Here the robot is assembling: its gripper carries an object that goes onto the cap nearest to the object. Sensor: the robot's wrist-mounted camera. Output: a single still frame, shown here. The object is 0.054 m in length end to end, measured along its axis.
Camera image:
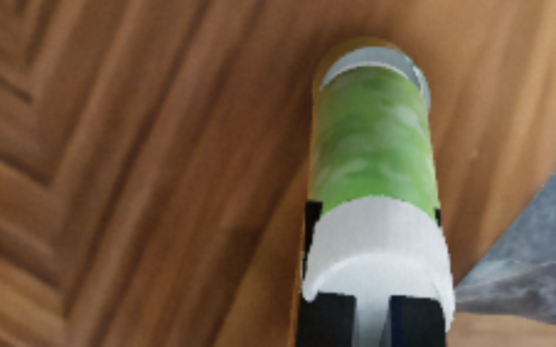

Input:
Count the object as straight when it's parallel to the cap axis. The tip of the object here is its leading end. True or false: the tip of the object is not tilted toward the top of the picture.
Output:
False
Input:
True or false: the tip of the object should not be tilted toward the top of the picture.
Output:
True
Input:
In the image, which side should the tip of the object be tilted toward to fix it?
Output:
Left
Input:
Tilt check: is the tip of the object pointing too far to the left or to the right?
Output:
right
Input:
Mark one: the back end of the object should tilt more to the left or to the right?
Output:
right
